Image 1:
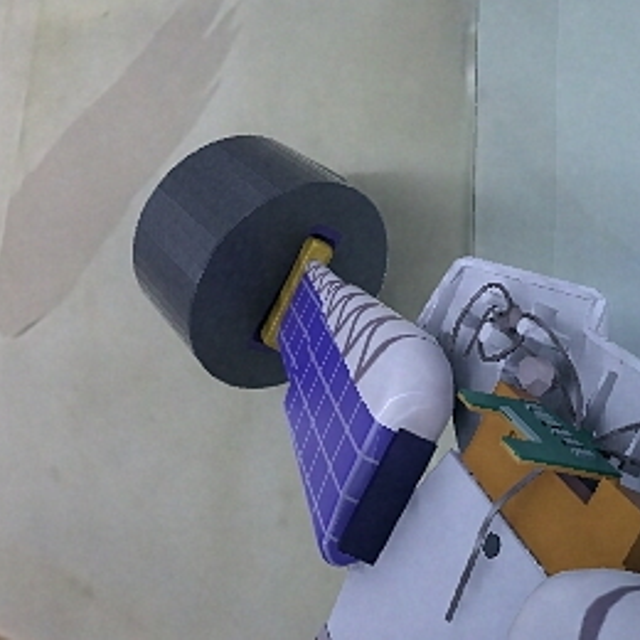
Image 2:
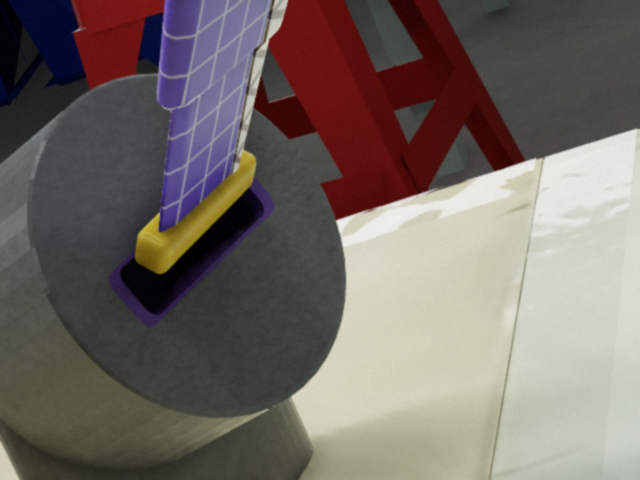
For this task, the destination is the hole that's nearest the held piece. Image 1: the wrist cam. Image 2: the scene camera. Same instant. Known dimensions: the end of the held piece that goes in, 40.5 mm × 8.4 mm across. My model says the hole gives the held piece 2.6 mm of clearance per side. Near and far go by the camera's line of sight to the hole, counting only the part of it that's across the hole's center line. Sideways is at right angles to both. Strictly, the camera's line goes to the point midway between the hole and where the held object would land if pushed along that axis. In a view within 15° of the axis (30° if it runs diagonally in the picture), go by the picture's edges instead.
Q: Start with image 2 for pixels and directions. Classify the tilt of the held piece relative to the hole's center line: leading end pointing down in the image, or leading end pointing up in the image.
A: down
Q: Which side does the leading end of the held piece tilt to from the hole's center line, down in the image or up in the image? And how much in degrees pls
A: 30.7 degrees down
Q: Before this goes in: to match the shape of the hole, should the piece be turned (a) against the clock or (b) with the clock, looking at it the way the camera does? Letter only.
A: b
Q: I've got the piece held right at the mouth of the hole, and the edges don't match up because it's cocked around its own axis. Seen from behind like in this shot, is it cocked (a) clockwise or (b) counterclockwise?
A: b
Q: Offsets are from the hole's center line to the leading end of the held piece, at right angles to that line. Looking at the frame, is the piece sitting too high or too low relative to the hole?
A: Too high
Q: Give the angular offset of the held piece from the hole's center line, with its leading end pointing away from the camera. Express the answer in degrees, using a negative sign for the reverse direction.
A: +1.0
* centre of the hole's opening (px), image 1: [293, 290]
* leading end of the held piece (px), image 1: [293, 289]
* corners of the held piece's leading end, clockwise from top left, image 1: [307, 234], [329, 243], [279, 344], [258, 334]
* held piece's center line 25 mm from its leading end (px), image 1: [307, 312]
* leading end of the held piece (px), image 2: [194, 223]
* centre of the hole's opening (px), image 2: [194, 241]
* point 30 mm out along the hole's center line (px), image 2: [261, 194]
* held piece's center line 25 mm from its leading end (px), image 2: [207, 144]
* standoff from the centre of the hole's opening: 2.6 mm
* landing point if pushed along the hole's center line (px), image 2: [188, 227]
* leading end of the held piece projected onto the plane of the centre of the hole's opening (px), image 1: [289, 285]
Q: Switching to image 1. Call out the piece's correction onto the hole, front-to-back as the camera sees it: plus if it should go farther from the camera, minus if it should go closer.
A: +3.5 mm
